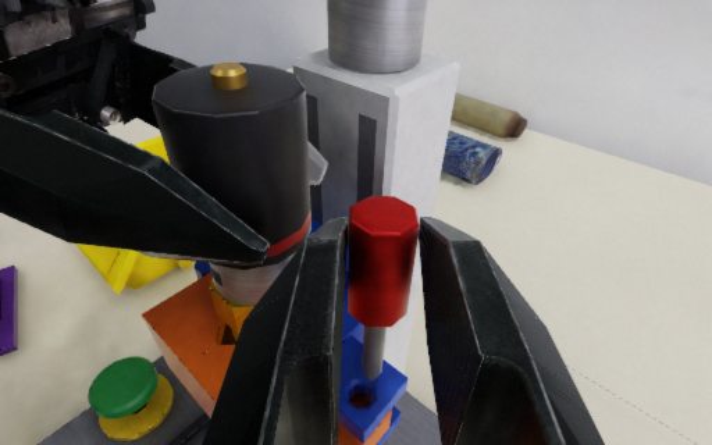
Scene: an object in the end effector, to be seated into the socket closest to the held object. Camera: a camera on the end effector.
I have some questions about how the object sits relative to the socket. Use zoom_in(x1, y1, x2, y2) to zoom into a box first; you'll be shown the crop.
zoom_in(300, 290, 440, 430)
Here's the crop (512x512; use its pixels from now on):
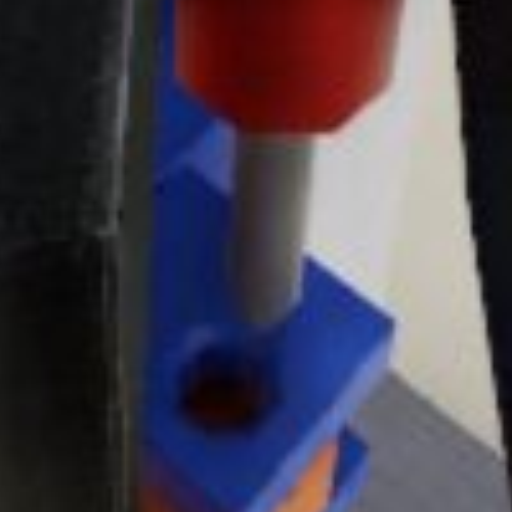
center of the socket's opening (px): (223, 380)
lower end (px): (260, 320)
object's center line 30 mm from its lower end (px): (278, 85)
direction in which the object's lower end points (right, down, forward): [-0.02, 0.80, 0.59]
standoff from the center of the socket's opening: 1.2 mm
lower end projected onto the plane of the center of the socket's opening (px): (259, 328)
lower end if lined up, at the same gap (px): (223, 373)
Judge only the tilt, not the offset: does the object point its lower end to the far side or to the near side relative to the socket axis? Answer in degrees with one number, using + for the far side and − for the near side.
-3
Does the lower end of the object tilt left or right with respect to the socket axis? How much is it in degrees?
0°
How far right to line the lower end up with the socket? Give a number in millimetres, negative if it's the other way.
-2.7
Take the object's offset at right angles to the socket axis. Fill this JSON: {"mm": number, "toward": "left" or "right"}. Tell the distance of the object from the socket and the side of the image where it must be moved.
{"mm": 2.7, "toward": "left"}
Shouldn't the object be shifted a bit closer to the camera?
Yes
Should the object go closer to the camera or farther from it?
Closer
